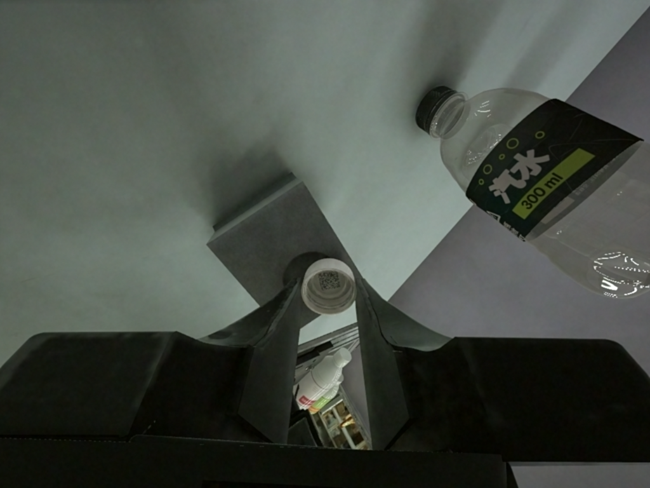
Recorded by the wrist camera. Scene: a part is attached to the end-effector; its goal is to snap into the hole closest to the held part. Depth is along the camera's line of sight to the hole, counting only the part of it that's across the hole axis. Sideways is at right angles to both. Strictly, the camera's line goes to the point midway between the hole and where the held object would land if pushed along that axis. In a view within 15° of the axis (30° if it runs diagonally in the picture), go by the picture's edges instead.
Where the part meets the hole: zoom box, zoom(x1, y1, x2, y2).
zoom(230, 220, 370, 360)
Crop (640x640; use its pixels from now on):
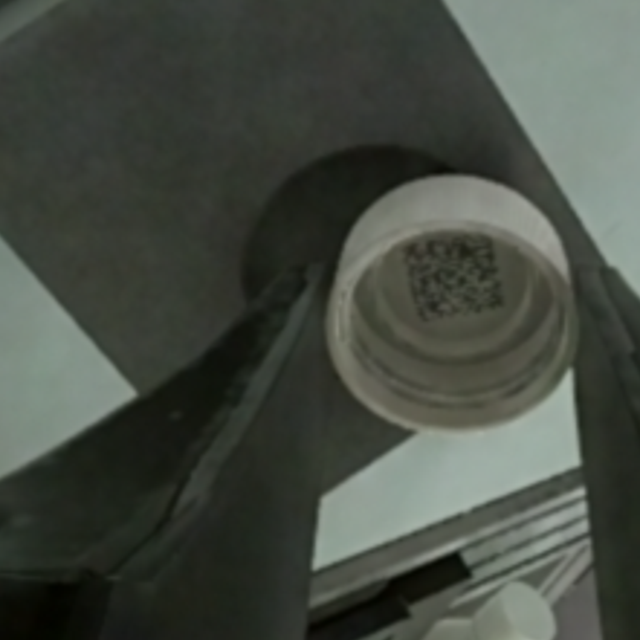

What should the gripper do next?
Swing the part's rear end 15° right, pivoting on its leading end. Shift the part 9 mm left and 4 mm toward the camera. Then push it straight in.
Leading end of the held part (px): (453, 272)
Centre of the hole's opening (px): (370, 265)
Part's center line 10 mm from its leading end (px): (452, 313)
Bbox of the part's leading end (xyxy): [342, 172, 564, 366]
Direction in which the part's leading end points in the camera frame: [0.03, -0.38, 0.93]
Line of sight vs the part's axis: 30°
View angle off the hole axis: 27°
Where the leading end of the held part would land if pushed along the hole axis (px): (446, 259)
